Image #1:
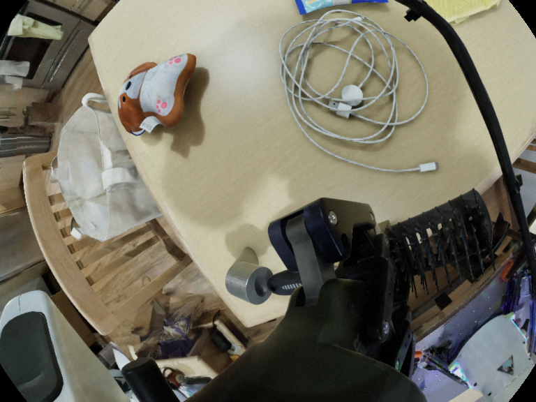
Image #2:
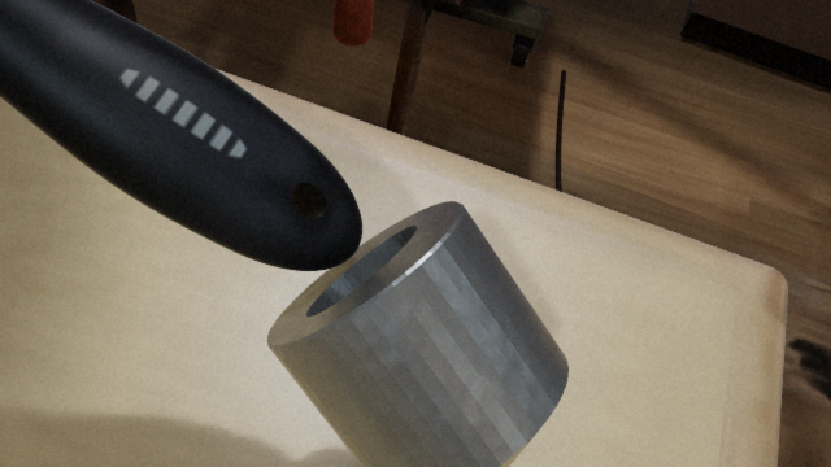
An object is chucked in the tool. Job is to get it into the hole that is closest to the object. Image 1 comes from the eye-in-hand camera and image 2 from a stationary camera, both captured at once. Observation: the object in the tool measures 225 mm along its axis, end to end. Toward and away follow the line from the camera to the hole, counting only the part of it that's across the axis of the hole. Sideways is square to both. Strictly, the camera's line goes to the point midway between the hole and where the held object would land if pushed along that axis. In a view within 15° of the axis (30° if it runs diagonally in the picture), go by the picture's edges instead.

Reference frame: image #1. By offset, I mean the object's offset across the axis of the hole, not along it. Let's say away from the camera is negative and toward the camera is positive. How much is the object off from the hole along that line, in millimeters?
-9.3 mm
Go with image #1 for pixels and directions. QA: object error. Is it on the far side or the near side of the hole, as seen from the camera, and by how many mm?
Far side, 9.3 mm
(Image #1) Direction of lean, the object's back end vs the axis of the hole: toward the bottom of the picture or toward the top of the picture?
Up
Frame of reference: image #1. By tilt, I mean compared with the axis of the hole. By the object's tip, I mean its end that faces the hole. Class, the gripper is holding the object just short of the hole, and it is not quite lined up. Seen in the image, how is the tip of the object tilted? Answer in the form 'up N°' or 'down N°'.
down 19°
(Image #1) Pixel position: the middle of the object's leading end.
(268, 286)
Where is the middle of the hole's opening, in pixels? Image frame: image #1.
(261, 286)
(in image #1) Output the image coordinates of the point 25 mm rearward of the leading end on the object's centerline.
(284, 283)
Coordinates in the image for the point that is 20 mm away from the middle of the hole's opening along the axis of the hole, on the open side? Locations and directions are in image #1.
(274, 290)
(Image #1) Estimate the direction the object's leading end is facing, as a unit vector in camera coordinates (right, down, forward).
[-0.69, 0.39, 0.60]
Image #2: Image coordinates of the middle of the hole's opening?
(362, 269)
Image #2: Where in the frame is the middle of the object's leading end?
(356, 249)
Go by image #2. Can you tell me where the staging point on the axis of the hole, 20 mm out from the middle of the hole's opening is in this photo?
(300, 183)
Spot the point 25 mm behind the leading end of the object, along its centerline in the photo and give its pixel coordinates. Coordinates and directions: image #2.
(250, 180)
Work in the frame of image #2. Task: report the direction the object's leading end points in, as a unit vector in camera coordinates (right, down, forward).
[0.81, 0.54, 0.25]
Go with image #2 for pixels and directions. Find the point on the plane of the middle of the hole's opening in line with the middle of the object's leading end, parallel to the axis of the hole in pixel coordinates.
(363, 257)
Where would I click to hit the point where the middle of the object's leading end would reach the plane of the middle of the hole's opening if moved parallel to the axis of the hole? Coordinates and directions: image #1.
(266, 286)
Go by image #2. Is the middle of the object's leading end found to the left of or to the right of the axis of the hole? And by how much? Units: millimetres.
1.4 mm right
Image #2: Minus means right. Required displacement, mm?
1.4 mm
